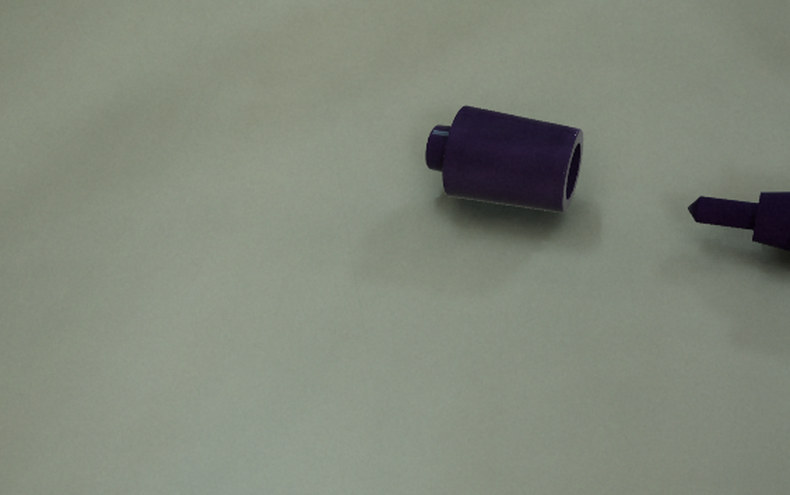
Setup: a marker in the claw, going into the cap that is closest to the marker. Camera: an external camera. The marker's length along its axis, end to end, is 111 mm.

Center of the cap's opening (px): (573, 171)
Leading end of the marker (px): (687, 207)
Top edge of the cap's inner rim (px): (579, 142)
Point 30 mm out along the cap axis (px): (736, 200)
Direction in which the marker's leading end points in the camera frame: [-0.90, -0.16, 0.40]
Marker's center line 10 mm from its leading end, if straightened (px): (743, 218)
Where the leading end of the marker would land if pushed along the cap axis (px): (570, 186)
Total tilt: 4°
